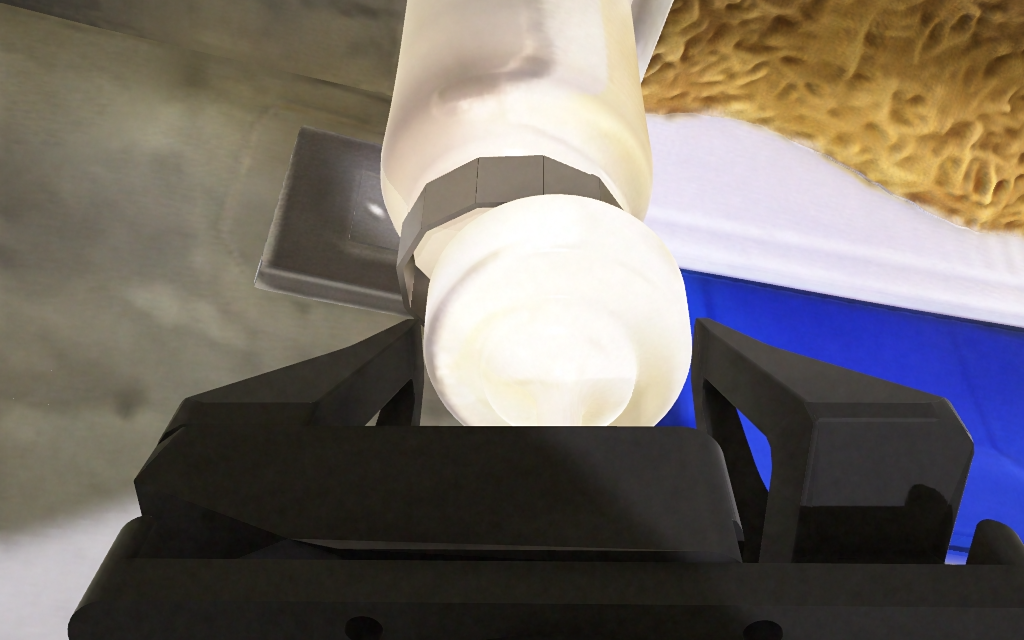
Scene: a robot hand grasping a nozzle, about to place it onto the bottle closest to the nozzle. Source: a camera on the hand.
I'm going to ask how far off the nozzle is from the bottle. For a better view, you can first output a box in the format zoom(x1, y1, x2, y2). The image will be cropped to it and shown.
zoom(110, 30, 720, 640)
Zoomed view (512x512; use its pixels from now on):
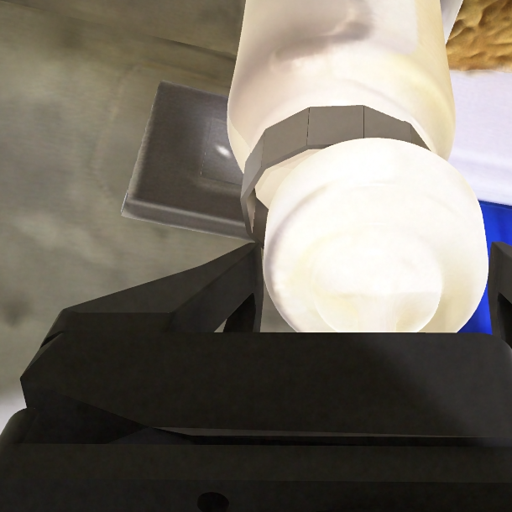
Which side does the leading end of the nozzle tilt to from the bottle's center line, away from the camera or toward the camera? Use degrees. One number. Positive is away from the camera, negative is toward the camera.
+11
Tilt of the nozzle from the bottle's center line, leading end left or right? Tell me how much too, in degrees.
0°
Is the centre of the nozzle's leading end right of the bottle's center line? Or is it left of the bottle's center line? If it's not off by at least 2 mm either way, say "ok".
Right
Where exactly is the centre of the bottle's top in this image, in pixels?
[339, 216]
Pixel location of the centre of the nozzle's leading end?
[375, 233]
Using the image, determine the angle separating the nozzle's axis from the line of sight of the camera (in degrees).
39°
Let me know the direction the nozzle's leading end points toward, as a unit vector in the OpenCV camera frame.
[0.03, -0.63, 0.77]
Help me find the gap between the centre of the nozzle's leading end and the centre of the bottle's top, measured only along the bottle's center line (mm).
6 mm
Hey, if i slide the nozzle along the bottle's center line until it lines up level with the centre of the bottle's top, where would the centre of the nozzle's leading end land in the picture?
[374, 217]
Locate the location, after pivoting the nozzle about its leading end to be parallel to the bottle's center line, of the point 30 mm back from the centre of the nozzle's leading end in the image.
[376, 335]
